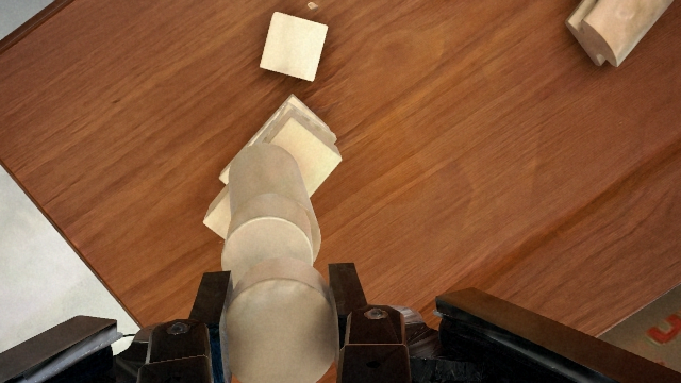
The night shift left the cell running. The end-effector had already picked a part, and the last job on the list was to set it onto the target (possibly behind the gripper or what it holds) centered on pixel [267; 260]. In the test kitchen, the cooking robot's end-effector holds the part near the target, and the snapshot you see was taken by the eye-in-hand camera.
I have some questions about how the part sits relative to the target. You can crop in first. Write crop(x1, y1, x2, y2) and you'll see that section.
crop(170, 150, 400, 380)
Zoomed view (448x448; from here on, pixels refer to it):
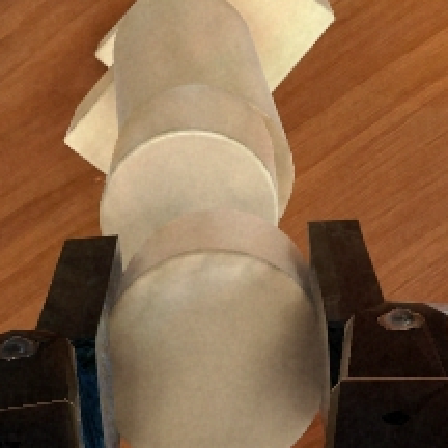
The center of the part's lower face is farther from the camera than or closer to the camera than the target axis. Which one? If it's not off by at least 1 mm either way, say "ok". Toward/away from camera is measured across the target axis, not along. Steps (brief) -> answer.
Leading end at [218, 306], target at [189, 215]
Gap along the axis ≈ 21.5 mm
Pushed straight on, it lands at [218, 252]
Its miss has a component of 35.4 px farther from the camera
Scale that way ≈ 5.91 px/mm
Offset = 35.4 / 5.91 = 6.0 mm
So: farther
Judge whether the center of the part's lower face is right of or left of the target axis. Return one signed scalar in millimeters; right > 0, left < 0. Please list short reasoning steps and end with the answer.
Leading end at [218, 306], target at [189, 215]
Gap along the axis ≈ 21.5 mm
Pushed straight on, it lands at [218, 252]
Its miss has a component of 31.4 px right
Scale that way ≈ 6.29 px/mm
Offset = 31.4 / 6.29 = 5.0 mm
So: 5.0
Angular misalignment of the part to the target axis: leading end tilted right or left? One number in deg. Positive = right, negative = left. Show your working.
Leading end at [218, 306]
20 mm back along its center line: [216, 342]
If it were straight, that would be at [217, 368]
The difference has a component of 1.5 px left
At about 7.71 px/mm, that's 1.5 / 7.71 = 0.2 mm
Its back end leans asin(0.2 / 20) = 1° that way, so its leading end points right
So: 1
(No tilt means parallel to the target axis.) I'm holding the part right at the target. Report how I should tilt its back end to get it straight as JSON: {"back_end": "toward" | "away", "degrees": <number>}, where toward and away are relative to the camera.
{"back_end": "away", "degrees": 10}
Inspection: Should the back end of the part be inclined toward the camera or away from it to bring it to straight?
The back end should be inclined 10° away from the camera.
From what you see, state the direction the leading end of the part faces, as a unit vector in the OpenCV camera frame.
[-0.08, -0.07, 0.99]
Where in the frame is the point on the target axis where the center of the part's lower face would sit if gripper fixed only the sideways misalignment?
[185, 266]
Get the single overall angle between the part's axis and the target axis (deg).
10
